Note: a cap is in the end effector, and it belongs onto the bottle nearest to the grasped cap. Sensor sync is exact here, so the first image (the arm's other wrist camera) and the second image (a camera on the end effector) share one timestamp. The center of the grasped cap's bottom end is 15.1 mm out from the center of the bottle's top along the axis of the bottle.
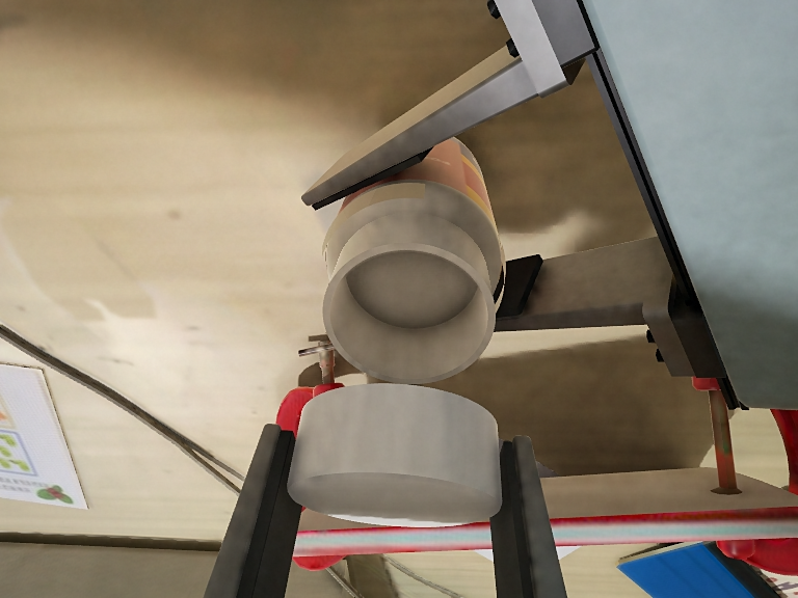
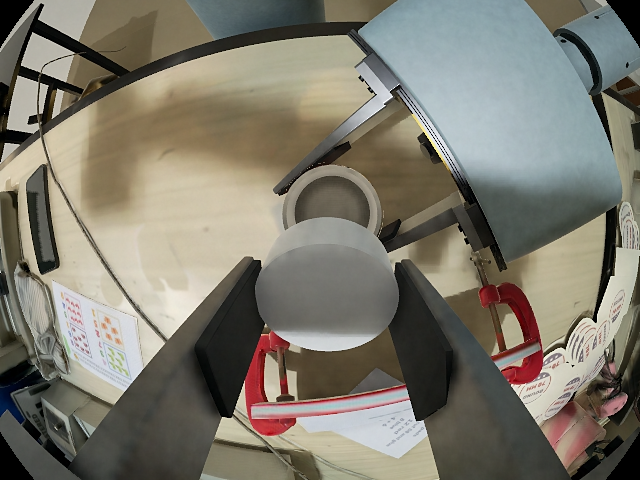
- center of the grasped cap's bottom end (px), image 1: (398, 427)
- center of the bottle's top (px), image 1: (408, 321)
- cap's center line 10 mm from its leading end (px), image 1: (395, 464)
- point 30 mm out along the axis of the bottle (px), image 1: (402, 402)
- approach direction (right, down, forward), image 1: [0.06, -0.54, 0.84]
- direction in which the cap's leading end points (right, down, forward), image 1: [0.07, -0.80, 0.60]
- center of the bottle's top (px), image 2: (331, 215)
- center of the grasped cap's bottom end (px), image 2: (327, 275)
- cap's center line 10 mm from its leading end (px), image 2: (327, 290)
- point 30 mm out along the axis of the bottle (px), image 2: (332, 217)
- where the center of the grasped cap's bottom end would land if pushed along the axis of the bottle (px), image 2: (328, 267)
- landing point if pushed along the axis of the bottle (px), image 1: (401, 388)

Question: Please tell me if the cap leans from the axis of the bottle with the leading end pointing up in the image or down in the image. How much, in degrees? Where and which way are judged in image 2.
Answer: 20.4° up

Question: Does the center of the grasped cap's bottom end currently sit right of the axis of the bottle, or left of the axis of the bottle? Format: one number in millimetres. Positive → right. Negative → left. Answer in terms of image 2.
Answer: -1.6

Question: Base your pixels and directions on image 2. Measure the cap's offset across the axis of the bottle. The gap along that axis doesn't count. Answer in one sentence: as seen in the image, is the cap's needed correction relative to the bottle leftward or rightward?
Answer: Its needed correction is rightward.

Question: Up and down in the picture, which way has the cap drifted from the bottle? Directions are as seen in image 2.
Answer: Down

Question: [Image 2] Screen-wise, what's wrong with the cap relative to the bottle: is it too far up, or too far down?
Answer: It's too far down on the screen.
